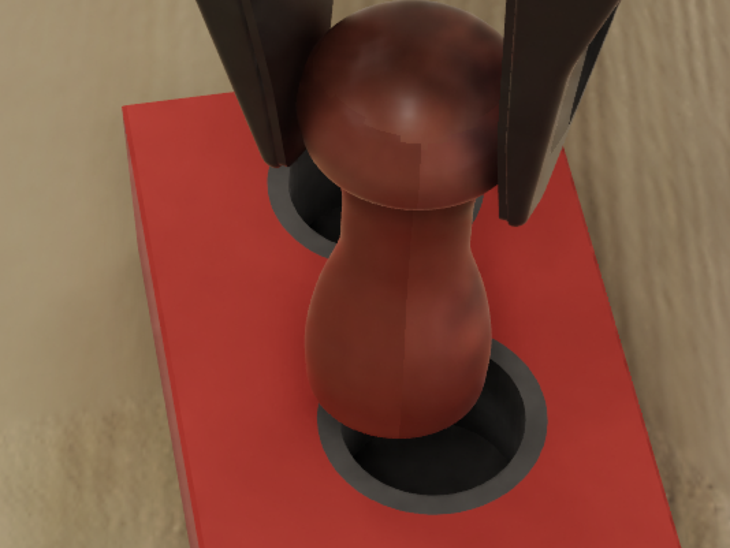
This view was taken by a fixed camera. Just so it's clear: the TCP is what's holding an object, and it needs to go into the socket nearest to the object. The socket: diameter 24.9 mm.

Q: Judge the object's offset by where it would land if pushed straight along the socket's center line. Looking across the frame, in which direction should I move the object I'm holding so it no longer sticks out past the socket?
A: To the right.
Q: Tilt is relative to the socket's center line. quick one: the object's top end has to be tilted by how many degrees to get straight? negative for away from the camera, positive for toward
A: +5.9°
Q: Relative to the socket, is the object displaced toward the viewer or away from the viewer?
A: Away from the viewer
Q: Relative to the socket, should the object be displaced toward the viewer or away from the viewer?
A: Toward the viewer
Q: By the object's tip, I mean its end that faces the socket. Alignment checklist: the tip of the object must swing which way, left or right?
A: right
